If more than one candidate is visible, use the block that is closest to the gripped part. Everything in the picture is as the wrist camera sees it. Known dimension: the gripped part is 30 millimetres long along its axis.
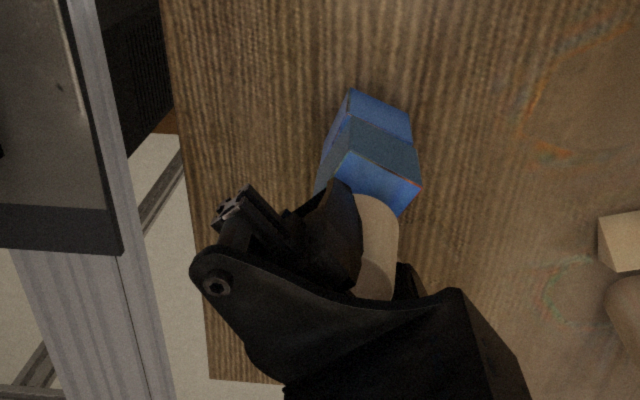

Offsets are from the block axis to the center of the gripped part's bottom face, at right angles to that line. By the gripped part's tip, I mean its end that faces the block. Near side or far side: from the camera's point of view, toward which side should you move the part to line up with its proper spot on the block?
Near side

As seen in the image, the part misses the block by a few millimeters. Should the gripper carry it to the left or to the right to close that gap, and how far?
To the right, 2.4 mm

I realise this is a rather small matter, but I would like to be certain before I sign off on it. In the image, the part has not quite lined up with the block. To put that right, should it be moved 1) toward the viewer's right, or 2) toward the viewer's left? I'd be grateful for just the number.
1

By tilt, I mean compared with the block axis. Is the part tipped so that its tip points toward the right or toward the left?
Its tip points toward the right.

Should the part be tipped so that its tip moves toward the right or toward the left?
Its tip should move toward the left.

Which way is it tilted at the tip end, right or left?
right

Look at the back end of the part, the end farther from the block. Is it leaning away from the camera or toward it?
Away

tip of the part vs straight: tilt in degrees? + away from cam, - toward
-4°

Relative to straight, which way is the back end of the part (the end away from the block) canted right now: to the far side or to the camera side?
Far side
